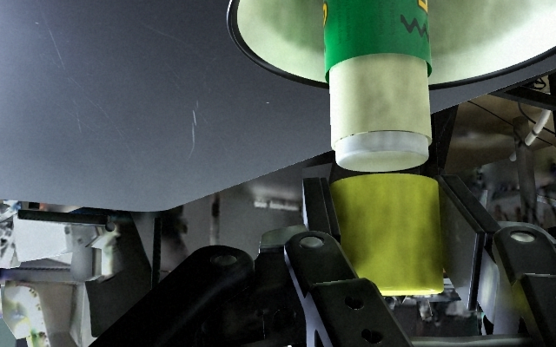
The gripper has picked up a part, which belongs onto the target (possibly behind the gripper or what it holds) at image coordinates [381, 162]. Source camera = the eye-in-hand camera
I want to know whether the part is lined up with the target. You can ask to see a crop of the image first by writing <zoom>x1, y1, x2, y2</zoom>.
<zoom>290, 120, 490, 320</zoom>
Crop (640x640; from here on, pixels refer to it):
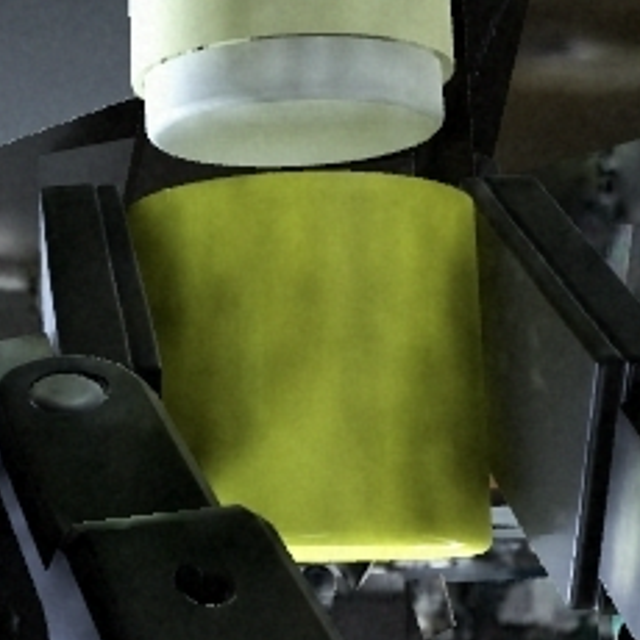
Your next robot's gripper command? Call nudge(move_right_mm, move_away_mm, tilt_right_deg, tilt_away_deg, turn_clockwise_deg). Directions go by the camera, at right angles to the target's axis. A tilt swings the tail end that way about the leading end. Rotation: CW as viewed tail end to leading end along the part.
nudge(0.1, -7.9, 0, 1, 0)
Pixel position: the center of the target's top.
(293, 136)
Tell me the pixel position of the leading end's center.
(296, 211)
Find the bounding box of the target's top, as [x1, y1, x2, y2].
[148, 98, 445, 170]
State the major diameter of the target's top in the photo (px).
297
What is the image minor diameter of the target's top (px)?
71
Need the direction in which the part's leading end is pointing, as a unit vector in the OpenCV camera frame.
[0.00, -0.97, 0.24]
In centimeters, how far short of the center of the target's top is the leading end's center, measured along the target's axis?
0.49 cm
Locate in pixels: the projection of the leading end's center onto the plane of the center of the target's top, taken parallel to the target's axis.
(294, 158)
